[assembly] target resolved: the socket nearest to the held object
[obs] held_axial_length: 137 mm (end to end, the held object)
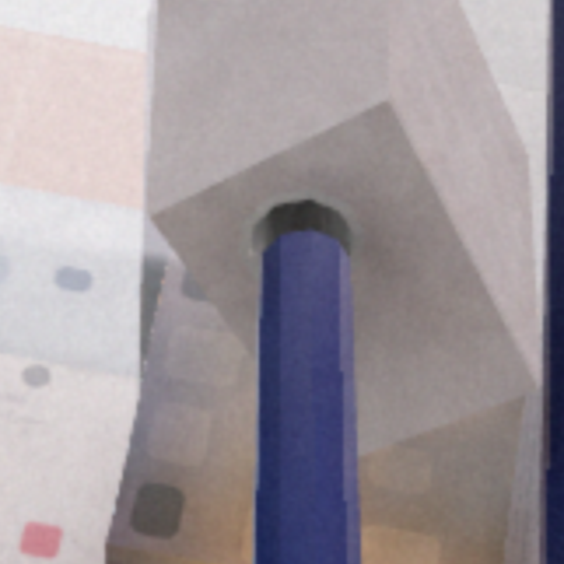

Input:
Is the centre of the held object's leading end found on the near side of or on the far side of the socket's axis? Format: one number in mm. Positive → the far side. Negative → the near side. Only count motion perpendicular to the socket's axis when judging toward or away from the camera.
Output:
-6
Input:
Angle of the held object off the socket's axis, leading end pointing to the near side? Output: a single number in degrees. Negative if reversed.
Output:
-1.1
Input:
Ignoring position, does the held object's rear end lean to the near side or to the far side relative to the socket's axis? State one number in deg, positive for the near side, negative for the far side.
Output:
1.1
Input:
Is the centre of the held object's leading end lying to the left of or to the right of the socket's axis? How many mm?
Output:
0 mm
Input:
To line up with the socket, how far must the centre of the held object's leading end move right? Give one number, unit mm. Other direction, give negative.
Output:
0
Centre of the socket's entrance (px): (301,244)
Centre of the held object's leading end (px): (304,269)
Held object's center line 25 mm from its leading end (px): (306,507)
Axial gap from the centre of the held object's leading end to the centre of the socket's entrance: 10 mm
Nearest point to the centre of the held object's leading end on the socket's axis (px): (300,326)
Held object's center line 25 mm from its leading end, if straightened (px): (302,511)
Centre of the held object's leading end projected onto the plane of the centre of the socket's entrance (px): (305,185)
